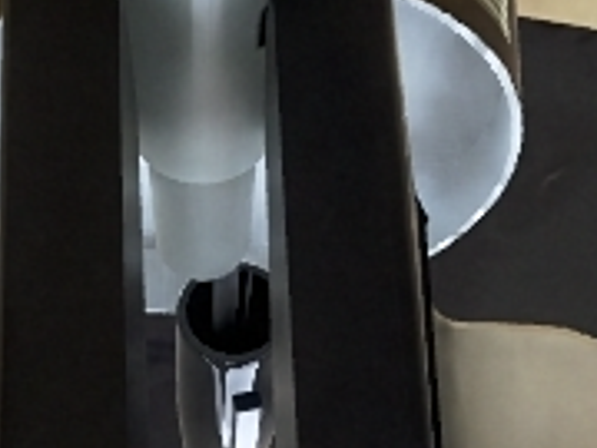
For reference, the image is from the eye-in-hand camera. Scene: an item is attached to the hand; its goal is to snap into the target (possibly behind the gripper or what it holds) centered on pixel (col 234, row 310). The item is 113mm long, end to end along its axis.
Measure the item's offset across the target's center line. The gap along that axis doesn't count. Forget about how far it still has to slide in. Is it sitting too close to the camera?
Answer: Yes
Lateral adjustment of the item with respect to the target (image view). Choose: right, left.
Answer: Right
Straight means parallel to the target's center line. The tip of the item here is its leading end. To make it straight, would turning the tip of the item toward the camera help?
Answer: Yes
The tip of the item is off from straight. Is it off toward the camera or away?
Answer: away
